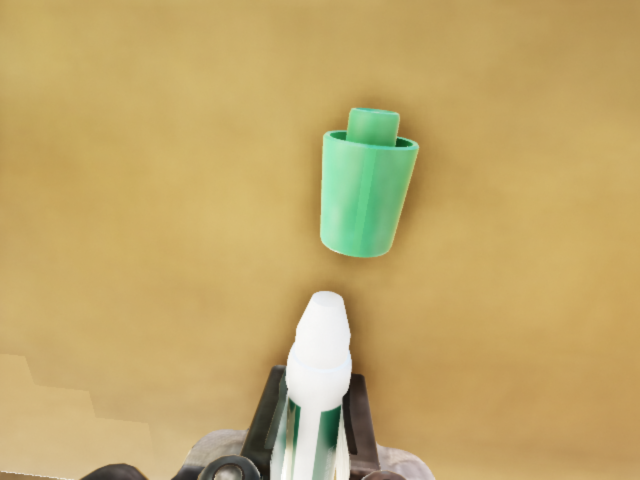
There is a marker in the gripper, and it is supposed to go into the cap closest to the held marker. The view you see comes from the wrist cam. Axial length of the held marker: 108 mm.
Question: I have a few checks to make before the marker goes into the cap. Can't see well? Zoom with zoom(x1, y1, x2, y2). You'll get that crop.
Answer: zoom(190, 150, 510, 470)
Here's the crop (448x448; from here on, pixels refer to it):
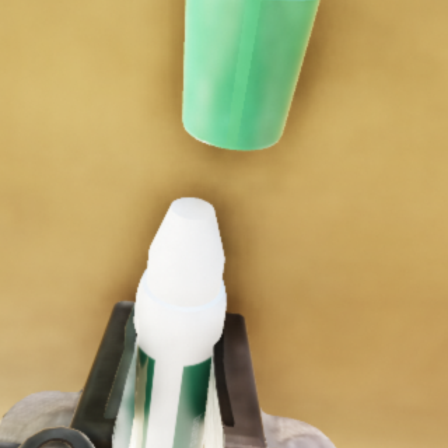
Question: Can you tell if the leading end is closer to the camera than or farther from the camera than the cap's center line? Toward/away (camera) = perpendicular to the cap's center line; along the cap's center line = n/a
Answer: farther
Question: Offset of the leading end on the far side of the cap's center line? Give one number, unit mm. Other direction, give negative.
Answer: 2
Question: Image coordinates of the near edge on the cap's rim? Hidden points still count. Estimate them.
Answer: (230, 147)
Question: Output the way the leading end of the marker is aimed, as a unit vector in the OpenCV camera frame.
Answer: [0.10, -0.93, -0.35]
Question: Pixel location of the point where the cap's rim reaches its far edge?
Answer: (232, 111)
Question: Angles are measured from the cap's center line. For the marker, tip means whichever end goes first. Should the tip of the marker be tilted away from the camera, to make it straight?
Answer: No
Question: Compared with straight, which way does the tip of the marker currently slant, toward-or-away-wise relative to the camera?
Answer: Away from the camera
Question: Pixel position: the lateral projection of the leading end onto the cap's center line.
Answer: (217, 219)
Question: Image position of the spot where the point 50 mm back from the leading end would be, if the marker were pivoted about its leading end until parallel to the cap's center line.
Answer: (169, 394)
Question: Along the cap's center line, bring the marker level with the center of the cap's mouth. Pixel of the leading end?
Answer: (204, 118)
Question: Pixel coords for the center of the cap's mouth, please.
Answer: (231, 127)
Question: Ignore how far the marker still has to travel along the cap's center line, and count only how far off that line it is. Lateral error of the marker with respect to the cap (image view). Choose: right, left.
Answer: Left
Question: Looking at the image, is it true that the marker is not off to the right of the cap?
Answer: Yes
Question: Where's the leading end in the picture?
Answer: (192, 208)
